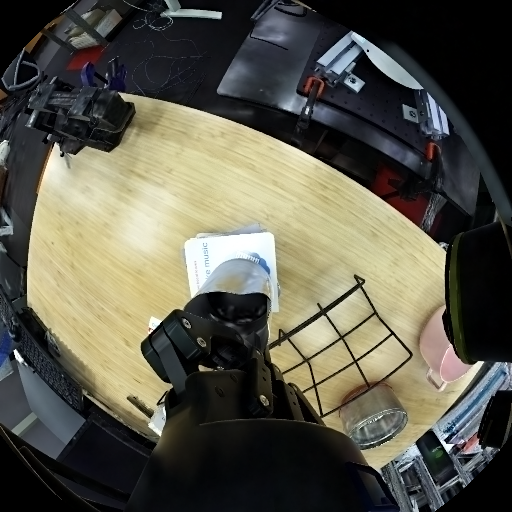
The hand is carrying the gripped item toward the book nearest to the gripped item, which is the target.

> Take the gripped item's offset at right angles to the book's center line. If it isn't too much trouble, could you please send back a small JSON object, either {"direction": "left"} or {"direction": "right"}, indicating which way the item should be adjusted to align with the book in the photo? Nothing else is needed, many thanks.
{"direction": "left"}

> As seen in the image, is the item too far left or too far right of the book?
Too far right

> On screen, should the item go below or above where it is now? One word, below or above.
above

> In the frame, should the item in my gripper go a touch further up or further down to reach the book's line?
up

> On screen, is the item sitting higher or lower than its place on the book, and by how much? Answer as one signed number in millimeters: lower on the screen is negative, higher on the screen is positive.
-16.3 mm
